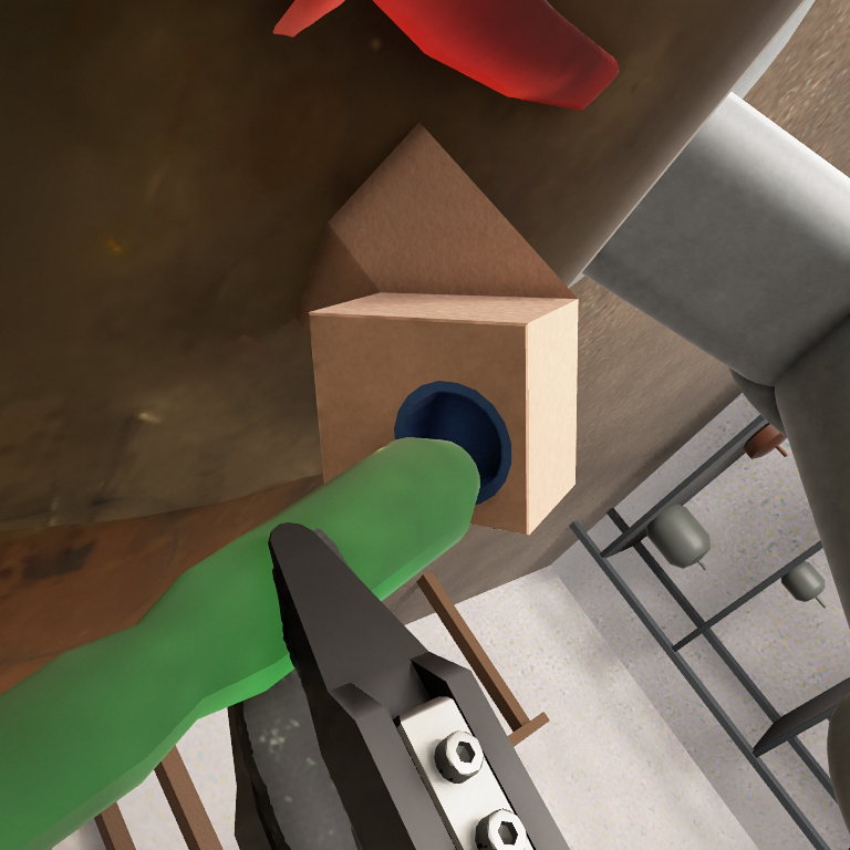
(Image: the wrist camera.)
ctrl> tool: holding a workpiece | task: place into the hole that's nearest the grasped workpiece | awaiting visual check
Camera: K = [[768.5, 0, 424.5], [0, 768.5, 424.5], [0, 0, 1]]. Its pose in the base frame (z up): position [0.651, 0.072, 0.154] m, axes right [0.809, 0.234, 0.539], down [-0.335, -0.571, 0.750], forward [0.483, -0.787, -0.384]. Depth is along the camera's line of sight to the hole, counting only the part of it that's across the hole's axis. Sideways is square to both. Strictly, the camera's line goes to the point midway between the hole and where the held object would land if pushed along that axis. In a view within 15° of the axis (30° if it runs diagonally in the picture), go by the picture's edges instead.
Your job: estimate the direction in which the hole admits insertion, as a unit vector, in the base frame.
[0.89, -0.38, -0.27]
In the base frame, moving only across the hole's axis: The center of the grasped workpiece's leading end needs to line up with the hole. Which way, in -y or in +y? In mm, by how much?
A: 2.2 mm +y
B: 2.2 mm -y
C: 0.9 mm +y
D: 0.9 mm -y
B
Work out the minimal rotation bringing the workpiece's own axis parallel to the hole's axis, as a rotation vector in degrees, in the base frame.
[0, 3, -5]
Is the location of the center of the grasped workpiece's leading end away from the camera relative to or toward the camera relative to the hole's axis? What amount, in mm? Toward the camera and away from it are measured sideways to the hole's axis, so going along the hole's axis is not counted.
4.2 mm toward
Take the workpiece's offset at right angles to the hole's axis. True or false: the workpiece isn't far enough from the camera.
True
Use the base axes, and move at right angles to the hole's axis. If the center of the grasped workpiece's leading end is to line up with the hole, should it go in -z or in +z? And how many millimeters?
5.7 mm -z
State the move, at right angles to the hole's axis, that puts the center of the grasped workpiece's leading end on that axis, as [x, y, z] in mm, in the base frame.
[-2.7, -2.2, -5.7]
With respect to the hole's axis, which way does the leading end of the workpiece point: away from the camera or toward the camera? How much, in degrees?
6° toward
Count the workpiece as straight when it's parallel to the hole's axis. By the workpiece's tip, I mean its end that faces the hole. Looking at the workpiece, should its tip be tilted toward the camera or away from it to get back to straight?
away
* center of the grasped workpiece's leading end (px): [448, 474]
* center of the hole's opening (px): [450, 445]
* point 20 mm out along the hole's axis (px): [408, 473]
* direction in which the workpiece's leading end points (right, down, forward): [0.56, -0.32, 0.76]
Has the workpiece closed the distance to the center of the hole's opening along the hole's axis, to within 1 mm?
no
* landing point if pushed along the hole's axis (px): [475, 454]
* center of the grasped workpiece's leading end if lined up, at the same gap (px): [422, 464]
